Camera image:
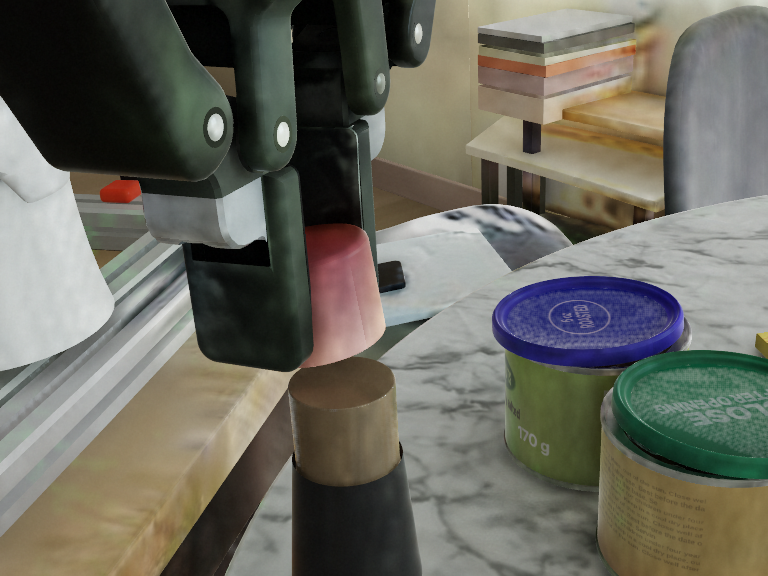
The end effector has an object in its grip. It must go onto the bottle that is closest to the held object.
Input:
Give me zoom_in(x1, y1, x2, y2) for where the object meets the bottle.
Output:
zoom_in(200, 220, 470, 490)
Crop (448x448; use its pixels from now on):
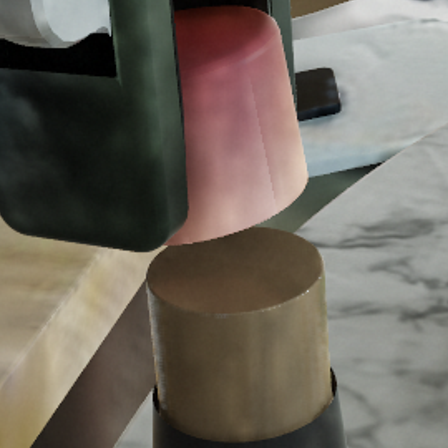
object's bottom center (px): [204, 197]
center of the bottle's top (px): [234, 267]
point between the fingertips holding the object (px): [157, 182]
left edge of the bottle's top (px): [144, 275]
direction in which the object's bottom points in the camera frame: [0.20, 0.92, 0.35]
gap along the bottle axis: 9.1 mm
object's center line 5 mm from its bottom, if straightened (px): [200, 158]
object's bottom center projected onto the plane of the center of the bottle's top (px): [210, 264]
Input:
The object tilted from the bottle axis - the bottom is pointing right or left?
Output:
right
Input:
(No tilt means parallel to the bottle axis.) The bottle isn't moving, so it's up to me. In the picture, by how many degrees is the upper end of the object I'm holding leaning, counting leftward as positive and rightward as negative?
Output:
8°
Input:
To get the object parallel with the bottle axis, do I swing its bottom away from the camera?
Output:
yes
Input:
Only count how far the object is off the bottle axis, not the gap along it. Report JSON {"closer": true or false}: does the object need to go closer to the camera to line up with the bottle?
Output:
{"closer": true}
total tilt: 9°
